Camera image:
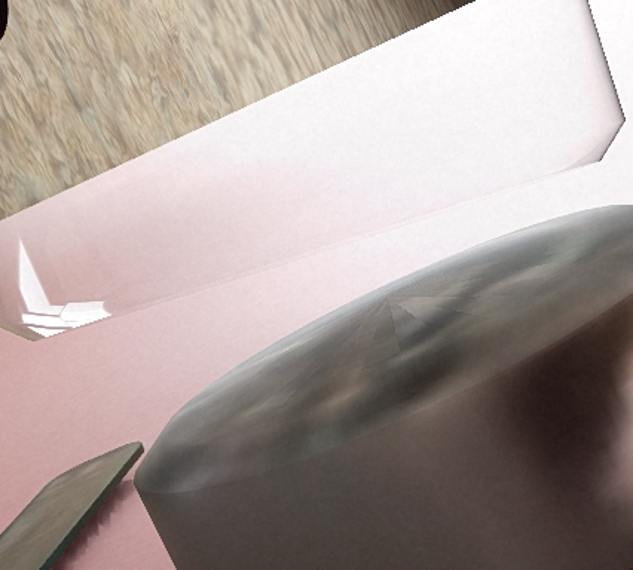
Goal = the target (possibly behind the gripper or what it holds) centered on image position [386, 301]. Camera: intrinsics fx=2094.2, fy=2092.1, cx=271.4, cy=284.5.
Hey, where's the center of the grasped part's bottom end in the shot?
[316, 251]

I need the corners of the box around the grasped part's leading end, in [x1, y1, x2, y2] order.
[19, 156, 614, 346]

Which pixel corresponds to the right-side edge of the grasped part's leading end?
[612, 156]

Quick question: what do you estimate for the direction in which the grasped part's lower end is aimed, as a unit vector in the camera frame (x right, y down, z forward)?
[0.30, 0.95, 0.02]

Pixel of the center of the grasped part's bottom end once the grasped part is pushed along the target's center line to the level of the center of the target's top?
[346, 313]

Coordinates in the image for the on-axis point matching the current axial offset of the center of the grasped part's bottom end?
[356, 238]

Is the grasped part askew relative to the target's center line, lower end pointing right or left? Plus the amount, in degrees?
left, 8°

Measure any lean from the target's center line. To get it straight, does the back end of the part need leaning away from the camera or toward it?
Toward the camera

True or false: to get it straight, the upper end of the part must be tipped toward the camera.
True

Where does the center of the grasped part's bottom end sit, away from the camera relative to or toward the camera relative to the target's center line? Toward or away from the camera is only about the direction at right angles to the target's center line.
away
